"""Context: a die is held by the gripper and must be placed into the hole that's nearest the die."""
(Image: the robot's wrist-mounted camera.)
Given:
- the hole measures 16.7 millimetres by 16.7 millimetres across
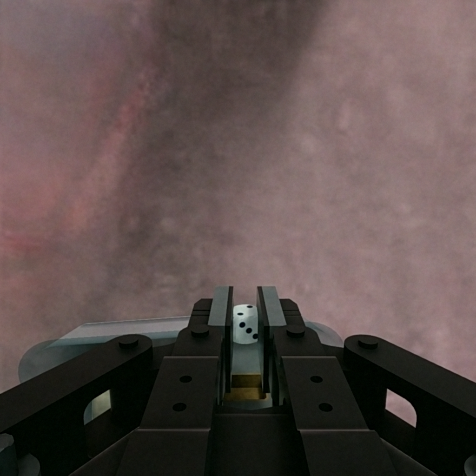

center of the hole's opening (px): x=244, y=386
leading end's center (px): x=245, y=337
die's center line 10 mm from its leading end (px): x=245, y=312
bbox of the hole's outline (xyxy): [224, 374, 266, 399]
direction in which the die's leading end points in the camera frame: [0.00, 0.96, 0.27]
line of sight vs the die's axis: 61 degrees
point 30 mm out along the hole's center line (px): x=245, y=320
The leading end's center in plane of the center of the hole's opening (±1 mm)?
no
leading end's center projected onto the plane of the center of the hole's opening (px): x=244, y=400
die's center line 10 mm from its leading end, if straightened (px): x=245, y=312
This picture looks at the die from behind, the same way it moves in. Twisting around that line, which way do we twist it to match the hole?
Clockwise.
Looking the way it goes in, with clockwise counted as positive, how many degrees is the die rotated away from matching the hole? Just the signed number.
-12
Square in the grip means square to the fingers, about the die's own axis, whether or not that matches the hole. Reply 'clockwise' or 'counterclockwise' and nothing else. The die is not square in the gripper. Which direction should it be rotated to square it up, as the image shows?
clockwise
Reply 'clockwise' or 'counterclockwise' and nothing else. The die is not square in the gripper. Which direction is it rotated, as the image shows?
counterclockwise
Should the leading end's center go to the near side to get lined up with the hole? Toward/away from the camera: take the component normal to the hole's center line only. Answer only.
no
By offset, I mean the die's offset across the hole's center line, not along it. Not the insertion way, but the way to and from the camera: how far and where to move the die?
9.1 mm farther from the camera
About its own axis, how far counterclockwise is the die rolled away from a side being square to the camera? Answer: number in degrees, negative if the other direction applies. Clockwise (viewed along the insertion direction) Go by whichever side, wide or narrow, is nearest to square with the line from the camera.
+15
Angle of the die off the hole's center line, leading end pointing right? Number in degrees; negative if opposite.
+1
